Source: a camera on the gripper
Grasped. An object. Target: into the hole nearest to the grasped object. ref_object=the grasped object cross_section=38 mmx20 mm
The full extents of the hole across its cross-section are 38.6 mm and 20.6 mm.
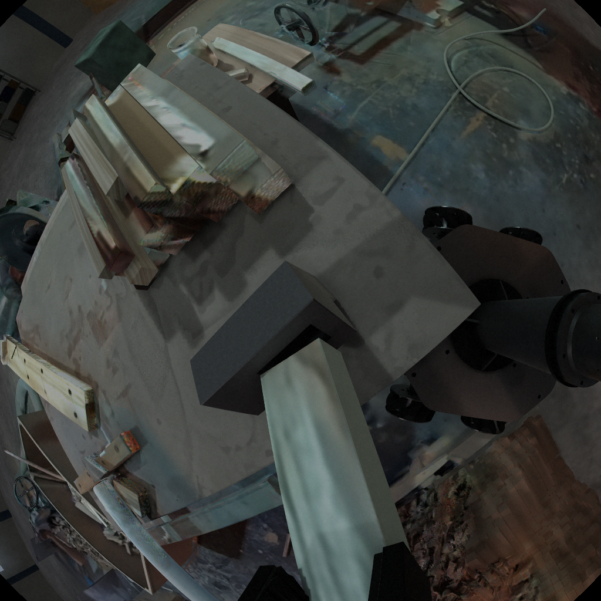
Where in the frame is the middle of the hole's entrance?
[294, 355]
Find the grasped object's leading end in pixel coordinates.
[300, 364]
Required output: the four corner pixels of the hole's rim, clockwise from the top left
[256, 373], [310, 323], [331, 337], [281, 381]
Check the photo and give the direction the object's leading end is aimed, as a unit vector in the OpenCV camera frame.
[-0.21, -0.68, 0.71]
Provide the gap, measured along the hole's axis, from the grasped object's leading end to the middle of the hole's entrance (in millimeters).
6 mm
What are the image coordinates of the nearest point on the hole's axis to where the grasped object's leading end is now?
[299, 364]
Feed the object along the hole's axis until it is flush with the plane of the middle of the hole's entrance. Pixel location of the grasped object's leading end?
[295, 355]
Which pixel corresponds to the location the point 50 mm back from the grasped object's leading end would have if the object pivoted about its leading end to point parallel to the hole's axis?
[349, 449]
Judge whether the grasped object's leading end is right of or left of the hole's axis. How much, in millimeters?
0 mm
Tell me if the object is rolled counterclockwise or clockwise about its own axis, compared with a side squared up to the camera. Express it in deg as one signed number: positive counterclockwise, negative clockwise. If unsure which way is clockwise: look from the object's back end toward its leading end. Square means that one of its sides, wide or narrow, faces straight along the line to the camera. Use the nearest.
31
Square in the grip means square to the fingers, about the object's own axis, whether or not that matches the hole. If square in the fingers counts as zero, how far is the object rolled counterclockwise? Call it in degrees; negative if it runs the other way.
7
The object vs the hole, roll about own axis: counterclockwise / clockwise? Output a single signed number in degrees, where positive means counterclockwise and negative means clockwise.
0
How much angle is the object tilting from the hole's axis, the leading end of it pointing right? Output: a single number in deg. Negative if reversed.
12
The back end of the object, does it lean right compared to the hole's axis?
No
